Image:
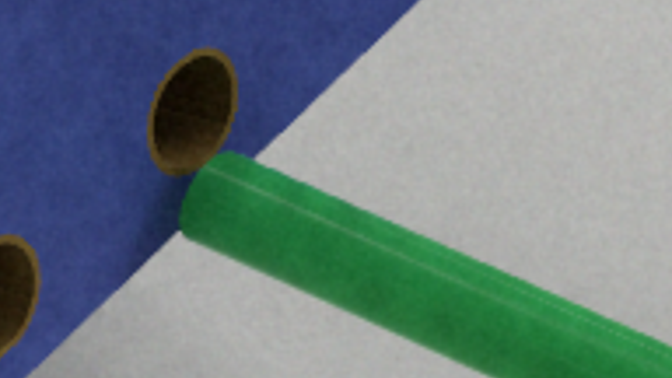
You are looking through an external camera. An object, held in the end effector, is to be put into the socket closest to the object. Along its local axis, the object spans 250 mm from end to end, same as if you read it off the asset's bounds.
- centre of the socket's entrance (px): (193, 112)
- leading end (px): (212, 196)
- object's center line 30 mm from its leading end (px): (513, 336)
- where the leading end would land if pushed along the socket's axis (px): (188, 190)
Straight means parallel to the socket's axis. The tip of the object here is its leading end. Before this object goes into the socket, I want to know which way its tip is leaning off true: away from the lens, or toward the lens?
Toward the lens
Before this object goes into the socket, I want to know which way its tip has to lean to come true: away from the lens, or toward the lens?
Away from the lens
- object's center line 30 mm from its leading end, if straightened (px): (510, 278)
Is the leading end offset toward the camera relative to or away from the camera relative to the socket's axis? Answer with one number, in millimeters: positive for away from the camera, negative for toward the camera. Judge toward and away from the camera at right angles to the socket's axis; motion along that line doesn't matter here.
2
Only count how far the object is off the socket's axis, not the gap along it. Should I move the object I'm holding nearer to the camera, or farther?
I should move it nearer.
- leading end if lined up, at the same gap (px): (217, 118)
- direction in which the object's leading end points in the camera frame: [-0.71, -0.34, 0.61]
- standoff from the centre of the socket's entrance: 3 mm
